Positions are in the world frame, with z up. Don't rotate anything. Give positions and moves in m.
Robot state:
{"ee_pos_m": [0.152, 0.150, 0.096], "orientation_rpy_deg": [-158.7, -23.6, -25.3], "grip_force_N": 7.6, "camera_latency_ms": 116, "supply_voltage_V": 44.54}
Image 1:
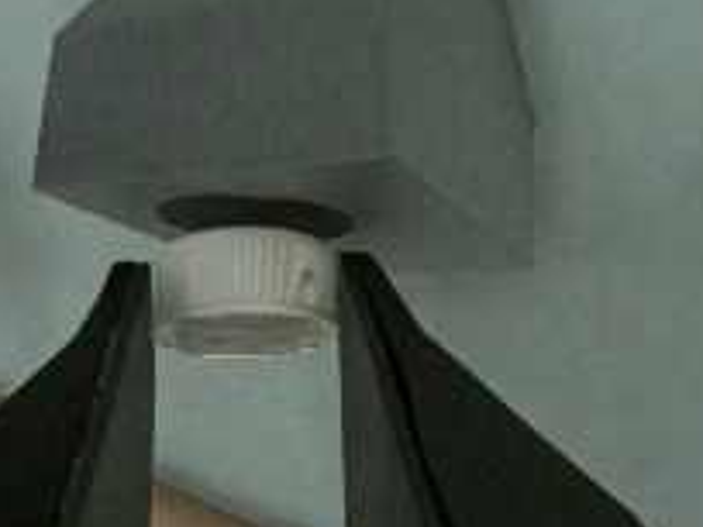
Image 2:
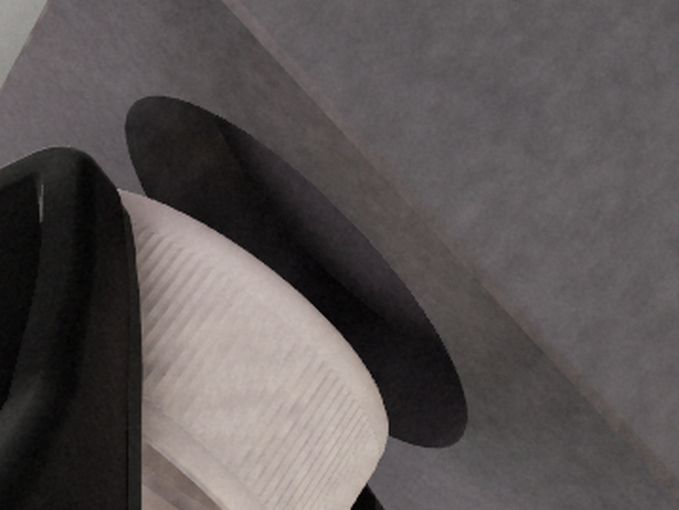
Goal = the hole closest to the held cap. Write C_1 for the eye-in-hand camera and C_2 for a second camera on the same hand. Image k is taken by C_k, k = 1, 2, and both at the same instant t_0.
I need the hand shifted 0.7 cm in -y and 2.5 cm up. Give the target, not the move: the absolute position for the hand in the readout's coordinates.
[0.152, 0.143, 0.121]
